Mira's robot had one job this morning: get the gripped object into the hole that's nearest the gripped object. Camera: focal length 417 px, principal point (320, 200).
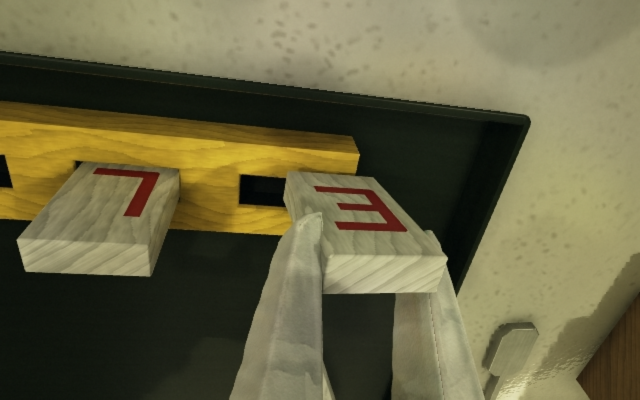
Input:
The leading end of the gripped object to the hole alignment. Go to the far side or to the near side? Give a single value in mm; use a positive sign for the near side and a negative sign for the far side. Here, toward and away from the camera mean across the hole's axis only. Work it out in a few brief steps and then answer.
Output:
Leading end at (329, 188), hole at (285, 194)
Gap along the axis ≈ 6.3 mm
Pushed straight in, it lands at (327, 180)
Its miss has a component of 8.0 px to the near side
Scale that way ≈ 2.22 px/mm
Offset = 8.0 / 2.22 = 3.6 mm
Answer: -3.6
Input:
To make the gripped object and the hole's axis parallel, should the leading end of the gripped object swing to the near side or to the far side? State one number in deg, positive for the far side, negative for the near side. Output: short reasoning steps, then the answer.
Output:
Leading end at (329, 188)
50 mm back along its center line: (378, 263)
If it were straight, that would be at (351, 279)
The difference has a component of 9.8 px to the near side
At about 2.76 px/mm, that's 9.8 / 2.76 = 3.6 mm
Its tail end leans asin(3.6 / 50) = 4° that way, so its leading end points to the far side
Answer: -4
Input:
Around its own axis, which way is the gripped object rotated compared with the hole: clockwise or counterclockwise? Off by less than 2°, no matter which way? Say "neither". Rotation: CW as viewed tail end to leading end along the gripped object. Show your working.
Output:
Across its leading end, its midline runs from (284, 185) to (370, 190)
Matched to the hole, that would run from (284, 187) to (371, 188)
So it's rolled about 3° clockwise
Answer: clockwise
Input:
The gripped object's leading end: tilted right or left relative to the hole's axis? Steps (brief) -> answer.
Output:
Leading end at (329, 188)
50 mm back along its center line: (378, 263)
If it were straight, that would be at (351, 279)
The difference has a component of 28.7 px right
At about 3.67 px/mm, that's 28.7 / 3.67 = 7.8 mm
Its tail end leans asin(7.8 / 50) = 9° that way, so its leading end points left
Answer: left
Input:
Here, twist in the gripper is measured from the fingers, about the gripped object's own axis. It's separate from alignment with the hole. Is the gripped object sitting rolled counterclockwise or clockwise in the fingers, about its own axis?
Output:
counterclockwise
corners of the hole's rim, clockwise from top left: (239, 174), (334, 182), (328, 212), (237, 206)
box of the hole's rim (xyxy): [237, 174, 334, 212]
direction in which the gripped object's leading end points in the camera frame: [-0.25, -0.43, 0.87]
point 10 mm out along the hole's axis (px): (286, 208)
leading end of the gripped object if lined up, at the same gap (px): (286, 202)
